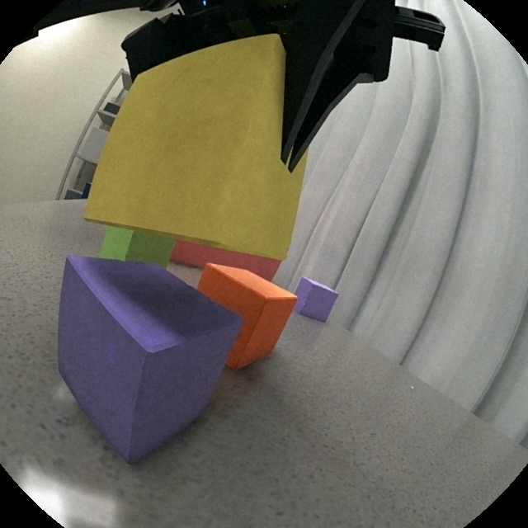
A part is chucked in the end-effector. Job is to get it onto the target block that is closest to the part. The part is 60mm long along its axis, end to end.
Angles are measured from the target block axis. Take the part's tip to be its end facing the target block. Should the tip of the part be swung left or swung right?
It should be swung left.
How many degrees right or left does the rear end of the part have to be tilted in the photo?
10° right.
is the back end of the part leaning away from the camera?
yes
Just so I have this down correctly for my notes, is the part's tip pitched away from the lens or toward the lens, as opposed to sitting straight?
Toward
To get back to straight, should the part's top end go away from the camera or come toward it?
Toward
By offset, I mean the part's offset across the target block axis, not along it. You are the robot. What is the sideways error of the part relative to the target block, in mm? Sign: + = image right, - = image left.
+6.2 mm
